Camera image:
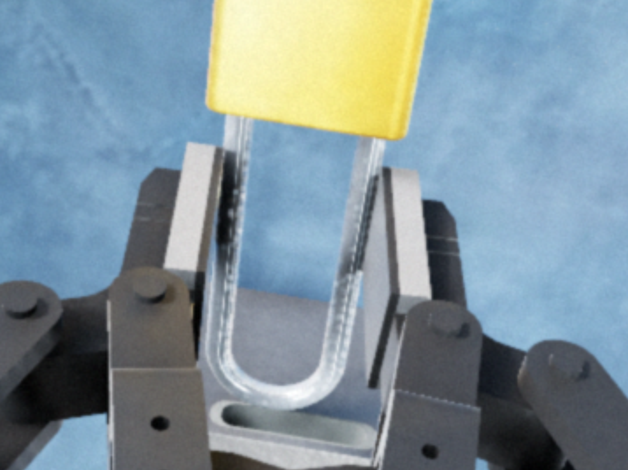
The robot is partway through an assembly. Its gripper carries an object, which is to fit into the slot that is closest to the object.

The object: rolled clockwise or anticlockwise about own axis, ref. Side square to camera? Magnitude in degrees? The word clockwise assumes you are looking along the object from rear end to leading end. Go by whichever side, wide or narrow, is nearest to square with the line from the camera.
clockwise, 3°

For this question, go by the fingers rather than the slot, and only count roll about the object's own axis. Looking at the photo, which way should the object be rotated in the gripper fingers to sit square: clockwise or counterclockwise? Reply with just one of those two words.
counterclockwise

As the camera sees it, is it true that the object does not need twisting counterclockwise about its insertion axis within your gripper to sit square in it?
No

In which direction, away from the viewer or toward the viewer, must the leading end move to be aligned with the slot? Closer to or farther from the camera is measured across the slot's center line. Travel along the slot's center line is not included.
toward

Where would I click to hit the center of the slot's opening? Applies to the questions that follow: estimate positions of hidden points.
[293, 423]

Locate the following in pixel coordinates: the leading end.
[268, 406]

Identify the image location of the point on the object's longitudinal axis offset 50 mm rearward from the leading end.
[297, 197]

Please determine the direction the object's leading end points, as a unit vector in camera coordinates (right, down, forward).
[-0.12, 0.83, 0.55]

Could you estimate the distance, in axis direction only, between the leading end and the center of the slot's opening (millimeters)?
2.1 mm

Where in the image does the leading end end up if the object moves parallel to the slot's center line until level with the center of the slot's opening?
[267, 414]

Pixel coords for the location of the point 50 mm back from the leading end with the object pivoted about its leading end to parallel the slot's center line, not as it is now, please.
[300, 198]
